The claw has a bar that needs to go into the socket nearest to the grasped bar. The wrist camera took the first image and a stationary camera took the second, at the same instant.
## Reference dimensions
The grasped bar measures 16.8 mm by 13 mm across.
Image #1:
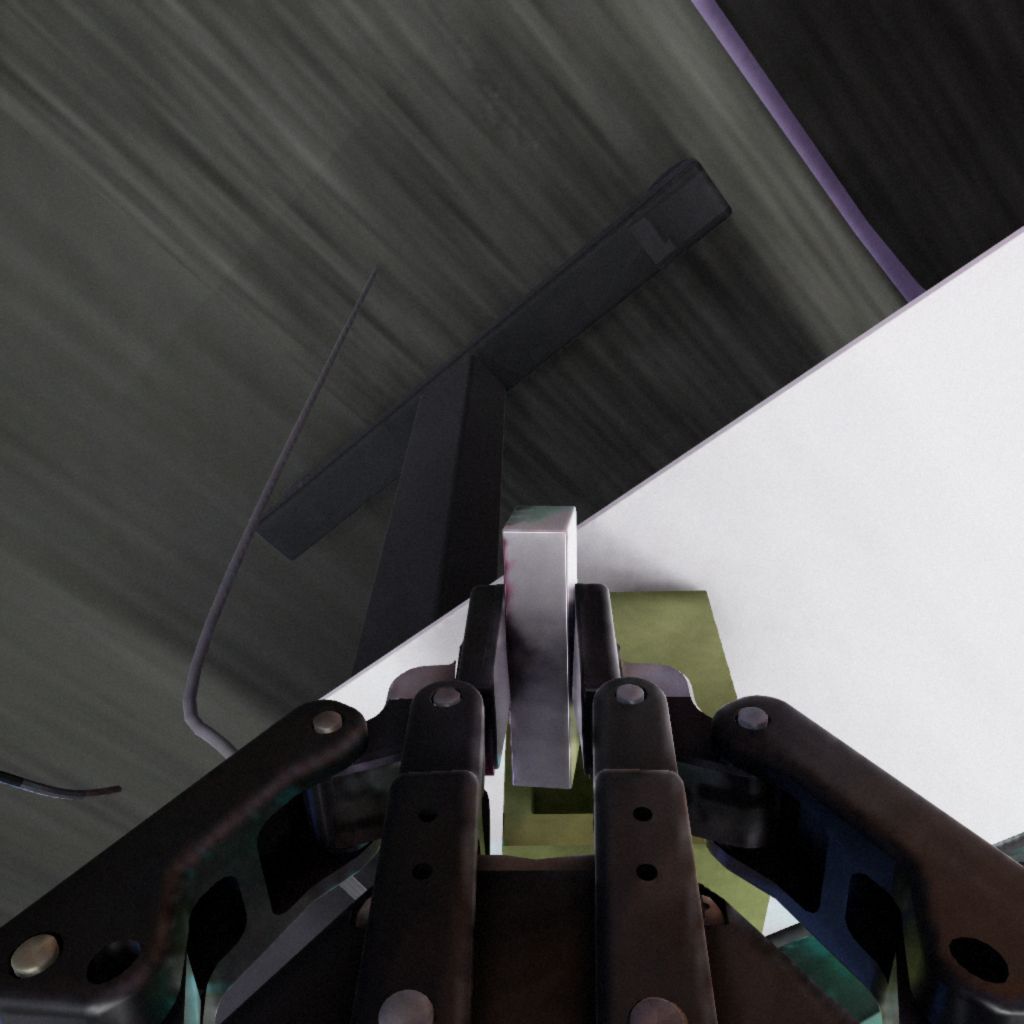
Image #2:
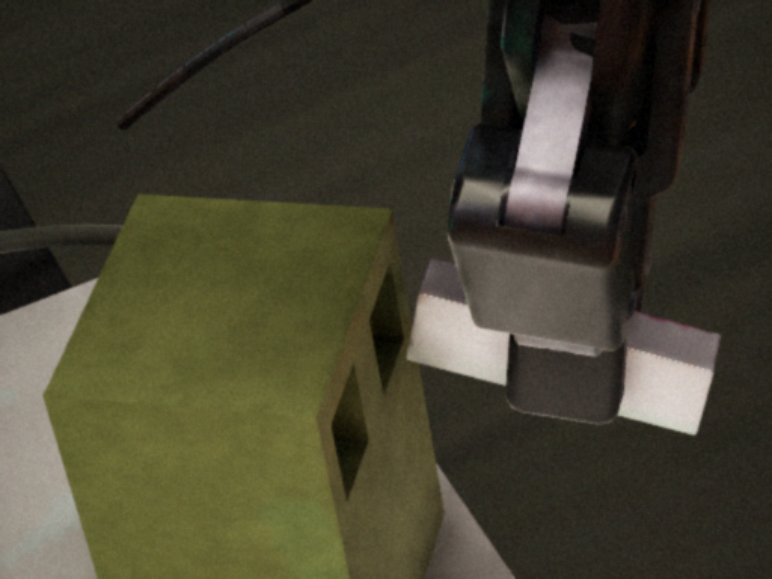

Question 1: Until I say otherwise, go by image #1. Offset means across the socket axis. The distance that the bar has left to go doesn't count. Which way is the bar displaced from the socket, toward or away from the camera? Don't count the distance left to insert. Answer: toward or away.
toward
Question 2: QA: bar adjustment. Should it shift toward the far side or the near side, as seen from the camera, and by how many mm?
Far side, 1.8 mm
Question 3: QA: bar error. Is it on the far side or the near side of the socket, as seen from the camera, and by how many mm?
Near side, 1.8 mm
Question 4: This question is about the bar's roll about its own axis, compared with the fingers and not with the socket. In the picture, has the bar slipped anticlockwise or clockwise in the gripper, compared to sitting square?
clockwise
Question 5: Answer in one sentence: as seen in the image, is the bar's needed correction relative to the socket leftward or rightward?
Its needed correction is rightward.
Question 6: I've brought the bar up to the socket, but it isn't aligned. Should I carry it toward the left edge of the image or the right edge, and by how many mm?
The right edge, 4.6 mm
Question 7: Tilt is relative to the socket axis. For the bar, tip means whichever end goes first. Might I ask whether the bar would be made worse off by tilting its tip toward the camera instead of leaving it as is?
Yes
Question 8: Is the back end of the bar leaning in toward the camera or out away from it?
away
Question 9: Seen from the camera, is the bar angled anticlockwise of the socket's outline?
No
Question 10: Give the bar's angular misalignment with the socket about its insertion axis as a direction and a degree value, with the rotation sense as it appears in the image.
clockwise 9 deg
